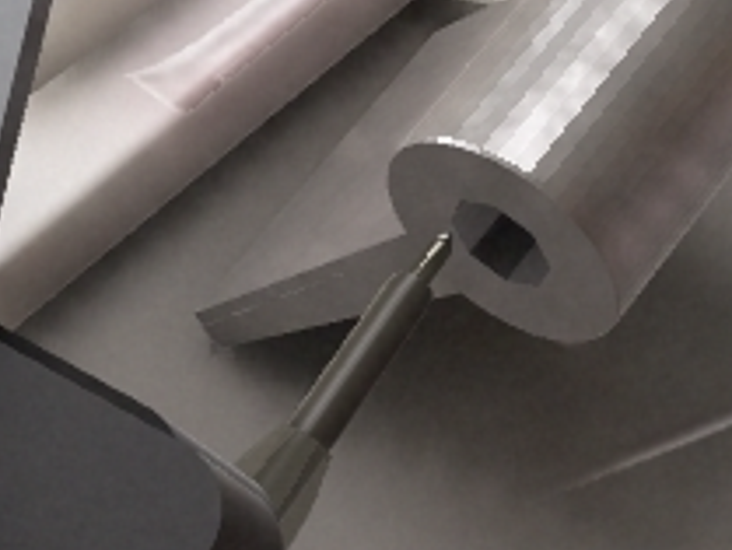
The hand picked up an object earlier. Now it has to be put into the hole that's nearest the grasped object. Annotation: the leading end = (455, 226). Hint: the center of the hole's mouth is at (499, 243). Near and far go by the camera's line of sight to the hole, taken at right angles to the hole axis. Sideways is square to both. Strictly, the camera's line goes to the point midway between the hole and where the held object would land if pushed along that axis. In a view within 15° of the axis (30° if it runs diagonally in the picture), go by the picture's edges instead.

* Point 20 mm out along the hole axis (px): (399, 367)
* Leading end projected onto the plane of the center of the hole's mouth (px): (473, 204)

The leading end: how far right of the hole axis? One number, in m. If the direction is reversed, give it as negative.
-0.0052
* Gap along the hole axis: 0.0037 m
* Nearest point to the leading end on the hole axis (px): (481, 266)
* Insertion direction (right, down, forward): [0.55, -0.66, 0.51]
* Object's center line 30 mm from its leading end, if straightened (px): (299, 417)

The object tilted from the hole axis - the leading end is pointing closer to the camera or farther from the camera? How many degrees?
Closer, 10.3°

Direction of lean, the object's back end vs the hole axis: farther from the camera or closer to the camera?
Farther

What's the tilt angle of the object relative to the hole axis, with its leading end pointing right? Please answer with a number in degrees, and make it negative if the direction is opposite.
-4.2

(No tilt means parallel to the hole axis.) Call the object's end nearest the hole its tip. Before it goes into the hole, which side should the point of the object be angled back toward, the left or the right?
It should be angled back toward the right.

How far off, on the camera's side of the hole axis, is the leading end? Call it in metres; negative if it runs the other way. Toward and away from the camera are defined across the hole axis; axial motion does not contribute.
0.0033

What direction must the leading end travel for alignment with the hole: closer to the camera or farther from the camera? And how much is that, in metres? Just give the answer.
Farther, 0.0033 m
